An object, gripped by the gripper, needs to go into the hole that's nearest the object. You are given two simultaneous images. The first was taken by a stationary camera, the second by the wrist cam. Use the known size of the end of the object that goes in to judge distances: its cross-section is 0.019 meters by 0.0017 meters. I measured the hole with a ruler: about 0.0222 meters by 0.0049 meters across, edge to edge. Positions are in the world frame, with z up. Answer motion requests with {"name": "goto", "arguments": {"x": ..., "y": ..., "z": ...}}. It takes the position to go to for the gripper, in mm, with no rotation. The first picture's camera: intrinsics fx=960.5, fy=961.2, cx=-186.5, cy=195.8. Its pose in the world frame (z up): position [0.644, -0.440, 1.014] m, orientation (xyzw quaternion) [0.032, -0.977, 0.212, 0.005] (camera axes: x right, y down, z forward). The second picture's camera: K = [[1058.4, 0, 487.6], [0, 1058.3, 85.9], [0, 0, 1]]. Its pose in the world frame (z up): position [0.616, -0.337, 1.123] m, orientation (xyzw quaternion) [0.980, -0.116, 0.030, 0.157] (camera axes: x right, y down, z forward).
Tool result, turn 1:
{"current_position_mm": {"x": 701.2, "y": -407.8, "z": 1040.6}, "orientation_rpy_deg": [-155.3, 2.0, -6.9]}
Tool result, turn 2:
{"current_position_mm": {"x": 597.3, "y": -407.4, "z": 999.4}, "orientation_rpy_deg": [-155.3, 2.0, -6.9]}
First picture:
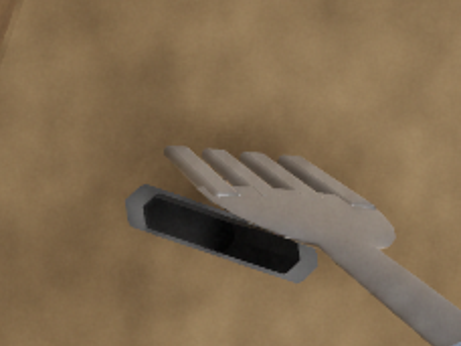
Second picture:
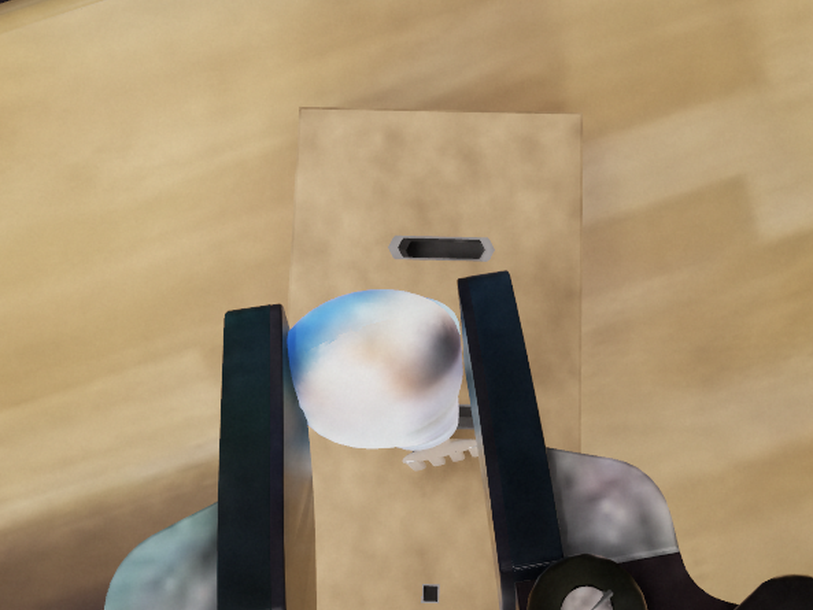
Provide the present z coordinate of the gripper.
999.4
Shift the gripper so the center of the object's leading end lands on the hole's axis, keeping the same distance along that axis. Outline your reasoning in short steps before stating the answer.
Now at {"x": 597.3, "y": -407.4, "z": 999.4}
Move by {"x": -0.9, "y": 9.1, "z": -5.1}
x: 597.3 - 0.9 = 596.4
y: -407.4 + 9.1 = -398.3
z: 999.4 - 5.1 = 994.3
Answer: {"name": "goto", "arguments": {"x": 596.4, "y": -398.3, "z": 994.3}}
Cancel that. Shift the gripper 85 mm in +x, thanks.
{"name": "goto", "arguments": {"x": 682.3, "y": -407.4, "z": 999.4}}
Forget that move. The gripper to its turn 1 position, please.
{"name": "goto", "arguments": {"x": 701.2, "y": -407.8, "z": 1040.6}}
